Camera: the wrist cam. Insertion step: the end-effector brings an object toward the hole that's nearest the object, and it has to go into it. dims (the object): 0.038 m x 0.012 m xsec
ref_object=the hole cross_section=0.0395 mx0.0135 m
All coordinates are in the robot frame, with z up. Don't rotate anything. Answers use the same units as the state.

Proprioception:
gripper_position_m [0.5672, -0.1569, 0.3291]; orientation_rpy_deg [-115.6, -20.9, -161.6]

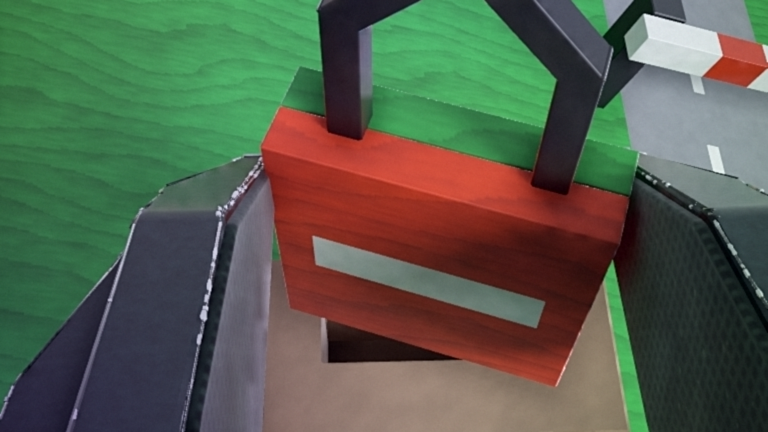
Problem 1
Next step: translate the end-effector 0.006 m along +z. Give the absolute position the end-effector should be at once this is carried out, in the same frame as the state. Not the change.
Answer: [0.5672, -0.1569, 0.3351]
